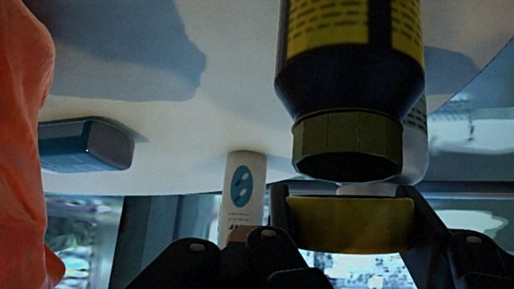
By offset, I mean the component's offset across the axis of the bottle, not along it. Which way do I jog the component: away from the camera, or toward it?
toward
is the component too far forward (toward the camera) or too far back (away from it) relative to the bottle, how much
too far back, 3 mm
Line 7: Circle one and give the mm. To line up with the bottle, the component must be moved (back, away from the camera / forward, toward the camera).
Forward, toward the camera, 3 mm
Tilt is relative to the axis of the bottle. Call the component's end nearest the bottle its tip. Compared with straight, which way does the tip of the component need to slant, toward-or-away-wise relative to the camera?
Away from the camera
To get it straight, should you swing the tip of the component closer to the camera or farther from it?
farther
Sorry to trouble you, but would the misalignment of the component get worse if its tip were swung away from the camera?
No
